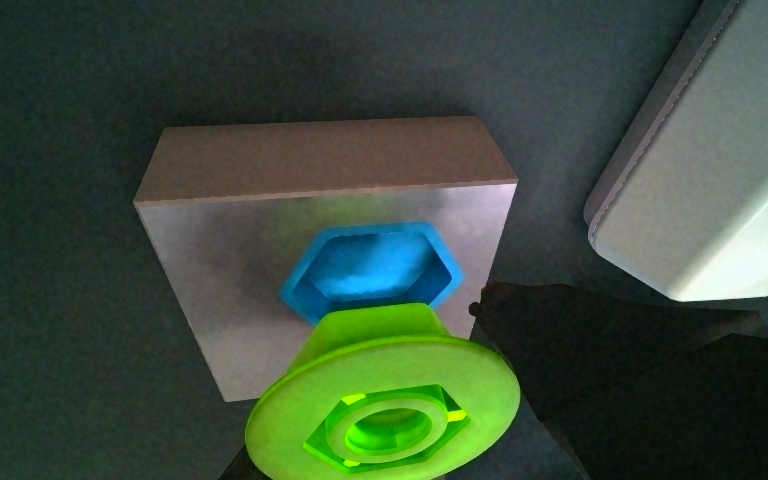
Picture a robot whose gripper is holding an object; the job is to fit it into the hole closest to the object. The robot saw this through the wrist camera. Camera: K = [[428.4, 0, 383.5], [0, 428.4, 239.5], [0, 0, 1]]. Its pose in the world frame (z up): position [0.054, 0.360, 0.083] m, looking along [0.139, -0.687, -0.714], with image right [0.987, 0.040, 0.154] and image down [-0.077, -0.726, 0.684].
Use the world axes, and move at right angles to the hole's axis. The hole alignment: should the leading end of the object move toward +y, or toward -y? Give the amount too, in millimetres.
+y, 2 mm
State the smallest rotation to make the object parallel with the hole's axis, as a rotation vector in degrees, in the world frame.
[6, -1, 0]
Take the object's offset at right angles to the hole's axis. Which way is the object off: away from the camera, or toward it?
away
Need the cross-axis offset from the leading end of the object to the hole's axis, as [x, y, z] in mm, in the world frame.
[1.5, 2.1, 0.0]
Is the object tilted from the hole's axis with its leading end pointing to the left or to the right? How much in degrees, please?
left, 1°
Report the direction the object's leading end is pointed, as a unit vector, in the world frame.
[-0.01, -0.10, -0.99]
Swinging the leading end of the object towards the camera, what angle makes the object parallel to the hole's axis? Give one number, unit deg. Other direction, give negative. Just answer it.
6
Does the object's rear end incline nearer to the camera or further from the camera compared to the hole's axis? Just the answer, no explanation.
nearer
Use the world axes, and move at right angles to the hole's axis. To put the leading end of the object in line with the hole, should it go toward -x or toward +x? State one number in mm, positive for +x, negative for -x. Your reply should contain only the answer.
1
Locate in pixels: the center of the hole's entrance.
(373, 286)
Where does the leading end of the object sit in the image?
(375, 359)
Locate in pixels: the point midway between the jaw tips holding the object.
(376, 381)
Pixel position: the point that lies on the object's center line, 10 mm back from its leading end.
(386, 419)
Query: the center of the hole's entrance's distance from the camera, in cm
7.5 cm
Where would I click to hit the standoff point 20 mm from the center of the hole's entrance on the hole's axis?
(393, 395)
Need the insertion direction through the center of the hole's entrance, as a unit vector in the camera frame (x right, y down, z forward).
[-0.15, -0.68, 0.71]
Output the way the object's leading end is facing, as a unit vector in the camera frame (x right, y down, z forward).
[-0.17, -0.61, 0.78]
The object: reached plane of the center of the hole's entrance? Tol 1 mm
no
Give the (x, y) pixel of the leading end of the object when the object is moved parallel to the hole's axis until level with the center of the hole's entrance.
(365, 295)
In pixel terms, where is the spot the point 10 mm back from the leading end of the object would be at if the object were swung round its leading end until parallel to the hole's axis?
(385, 423)
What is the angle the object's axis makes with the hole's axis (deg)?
6°
